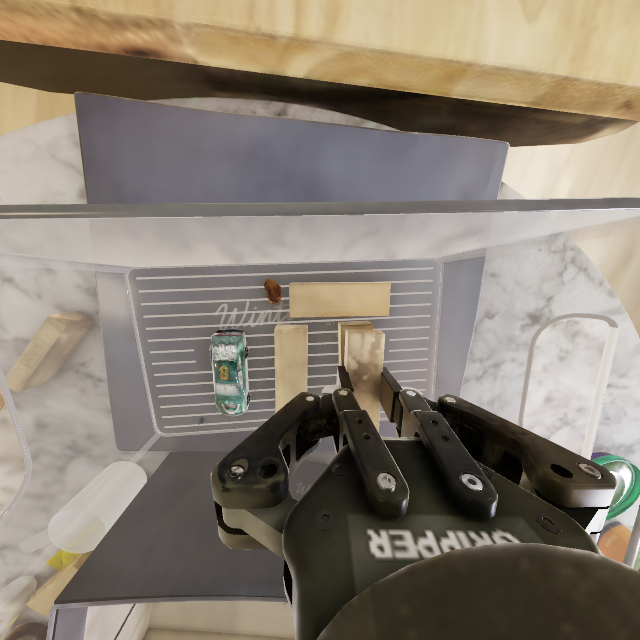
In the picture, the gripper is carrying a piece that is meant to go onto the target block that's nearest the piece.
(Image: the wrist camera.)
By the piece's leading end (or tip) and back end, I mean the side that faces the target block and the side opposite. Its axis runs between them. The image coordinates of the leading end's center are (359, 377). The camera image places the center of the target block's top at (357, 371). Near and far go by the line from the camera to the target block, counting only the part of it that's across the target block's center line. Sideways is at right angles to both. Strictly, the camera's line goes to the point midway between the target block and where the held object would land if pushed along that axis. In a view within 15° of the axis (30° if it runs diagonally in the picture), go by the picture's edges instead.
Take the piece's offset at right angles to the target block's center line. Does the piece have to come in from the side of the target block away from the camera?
Yes

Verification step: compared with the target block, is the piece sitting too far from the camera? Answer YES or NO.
YES

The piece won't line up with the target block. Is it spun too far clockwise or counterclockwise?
It's spun 4° too far clockwise.

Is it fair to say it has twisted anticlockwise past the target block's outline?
No
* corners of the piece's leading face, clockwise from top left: (345, 328), (379, 329), (373, 423), (341, 423)
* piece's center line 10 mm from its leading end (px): (362, 383)
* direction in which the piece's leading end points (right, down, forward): [-0.02, -0.13, 0.99]
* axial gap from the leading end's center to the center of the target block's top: 6 mm
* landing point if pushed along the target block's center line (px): (357, 374)
